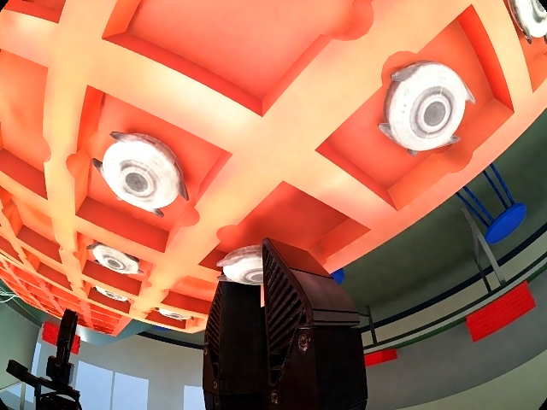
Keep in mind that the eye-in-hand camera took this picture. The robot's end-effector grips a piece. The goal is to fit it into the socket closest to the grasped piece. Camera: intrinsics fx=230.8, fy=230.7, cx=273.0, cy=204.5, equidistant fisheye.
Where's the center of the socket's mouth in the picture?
(278, 250)

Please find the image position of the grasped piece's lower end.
(261, 259)

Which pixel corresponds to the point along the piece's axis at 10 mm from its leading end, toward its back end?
(262, 276)

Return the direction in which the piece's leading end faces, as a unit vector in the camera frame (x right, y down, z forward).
[-0.07, -0.79, 0.60]

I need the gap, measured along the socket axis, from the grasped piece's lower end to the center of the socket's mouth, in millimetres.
3.9 mm

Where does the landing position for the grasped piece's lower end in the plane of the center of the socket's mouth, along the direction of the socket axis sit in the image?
(261, 253)

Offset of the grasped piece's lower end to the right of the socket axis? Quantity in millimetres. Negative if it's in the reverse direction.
-9.5

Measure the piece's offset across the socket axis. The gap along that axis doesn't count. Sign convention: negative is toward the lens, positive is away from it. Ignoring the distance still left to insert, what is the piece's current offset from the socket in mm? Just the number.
3.4

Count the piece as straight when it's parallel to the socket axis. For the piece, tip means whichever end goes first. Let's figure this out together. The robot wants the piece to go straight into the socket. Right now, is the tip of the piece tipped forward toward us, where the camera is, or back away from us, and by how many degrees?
Forward toward us, 6 degrees.

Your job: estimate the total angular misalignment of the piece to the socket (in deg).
6°
